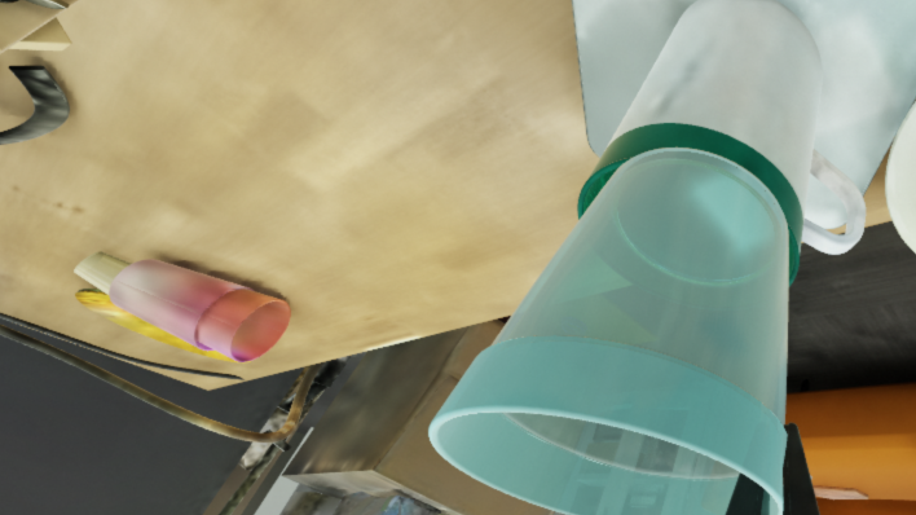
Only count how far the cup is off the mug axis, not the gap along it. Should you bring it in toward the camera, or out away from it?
Out away from it

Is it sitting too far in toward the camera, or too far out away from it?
Too far in toward the camera

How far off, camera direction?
18.0 mm too close to the camera.

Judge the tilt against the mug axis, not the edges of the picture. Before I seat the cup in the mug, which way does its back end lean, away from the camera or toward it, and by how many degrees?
Toward the camera, by 4 degrees.
